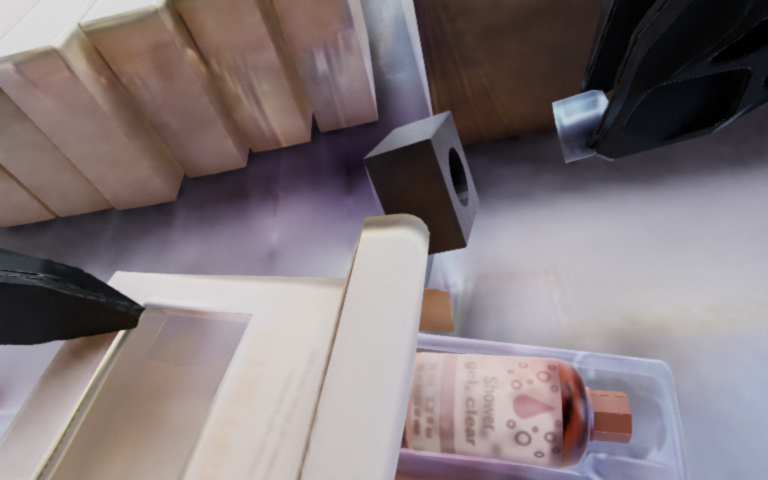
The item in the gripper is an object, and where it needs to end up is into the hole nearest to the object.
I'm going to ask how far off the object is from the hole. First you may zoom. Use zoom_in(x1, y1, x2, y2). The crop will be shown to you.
zoom_in(370, 60, 650, 340)
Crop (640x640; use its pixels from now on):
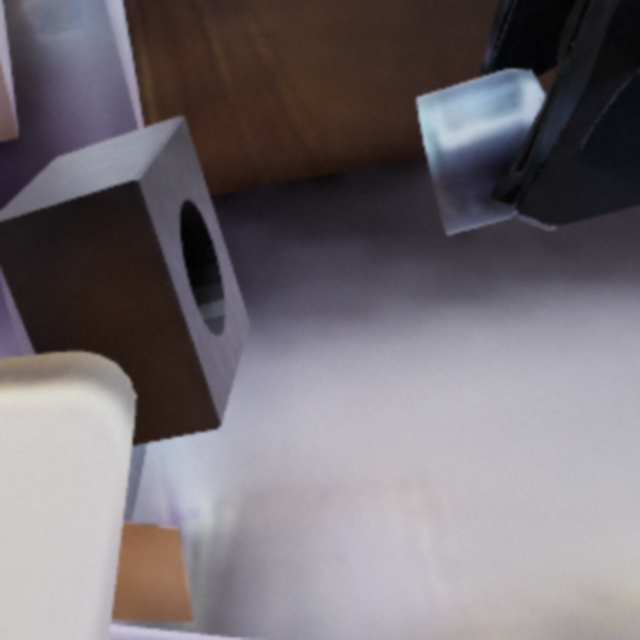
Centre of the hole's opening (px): [203, 267]
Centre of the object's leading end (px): [431, 167]
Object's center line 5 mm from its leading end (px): [475, 154]
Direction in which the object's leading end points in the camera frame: [-0.88, 0.20, 0.43]
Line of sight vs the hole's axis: 77°
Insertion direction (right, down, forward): [-0.89, 0.20, 0.41]
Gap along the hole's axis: 0.0305 m
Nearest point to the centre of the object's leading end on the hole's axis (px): [440, 204]
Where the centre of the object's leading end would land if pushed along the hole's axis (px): [193, 234]
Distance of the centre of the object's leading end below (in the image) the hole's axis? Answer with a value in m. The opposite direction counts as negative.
-0.0047
